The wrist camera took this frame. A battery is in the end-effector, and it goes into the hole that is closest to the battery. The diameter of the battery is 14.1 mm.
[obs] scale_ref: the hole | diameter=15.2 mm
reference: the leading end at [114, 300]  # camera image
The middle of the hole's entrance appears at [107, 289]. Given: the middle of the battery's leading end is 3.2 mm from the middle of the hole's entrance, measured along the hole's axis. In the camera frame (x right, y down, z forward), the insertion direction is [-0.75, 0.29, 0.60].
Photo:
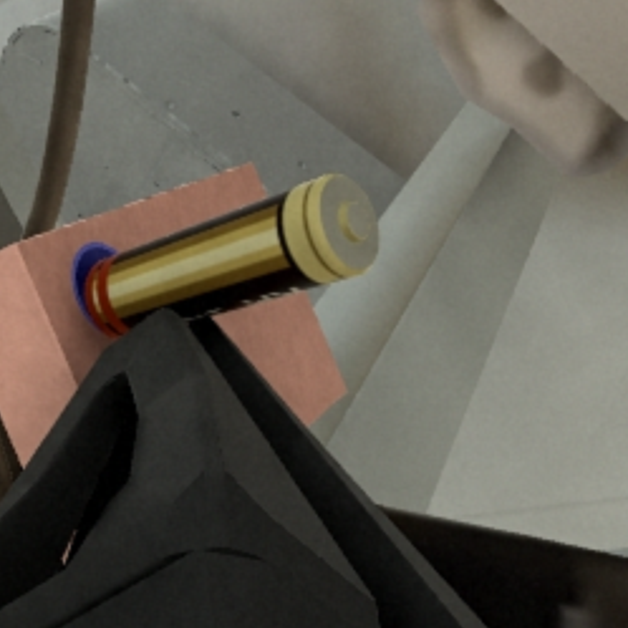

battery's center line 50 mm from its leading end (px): [358, 220]
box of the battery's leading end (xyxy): [81, 259, 145, 341]
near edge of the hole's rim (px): [80, 299]
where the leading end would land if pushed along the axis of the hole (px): [101, 305]
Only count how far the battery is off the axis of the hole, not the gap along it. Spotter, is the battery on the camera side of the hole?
Yes
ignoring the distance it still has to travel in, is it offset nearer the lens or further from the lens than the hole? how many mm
nearer the lens, 3 mm
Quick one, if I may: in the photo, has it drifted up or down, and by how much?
Down, 2 mm
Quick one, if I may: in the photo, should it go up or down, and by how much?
Up, 2 mm
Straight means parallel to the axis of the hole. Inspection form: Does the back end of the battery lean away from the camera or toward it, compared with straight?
The back end leans 8° toward the camera.
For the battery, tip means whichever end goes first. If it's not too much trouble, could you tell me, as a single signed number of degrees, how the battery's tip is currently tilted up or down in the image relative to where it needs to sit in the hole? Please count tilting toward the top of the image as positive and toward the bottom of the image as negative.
+2°
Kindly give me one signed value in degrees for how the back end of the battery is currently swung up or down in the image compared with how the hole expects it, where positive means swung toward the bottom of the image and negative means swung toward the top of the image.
+2°
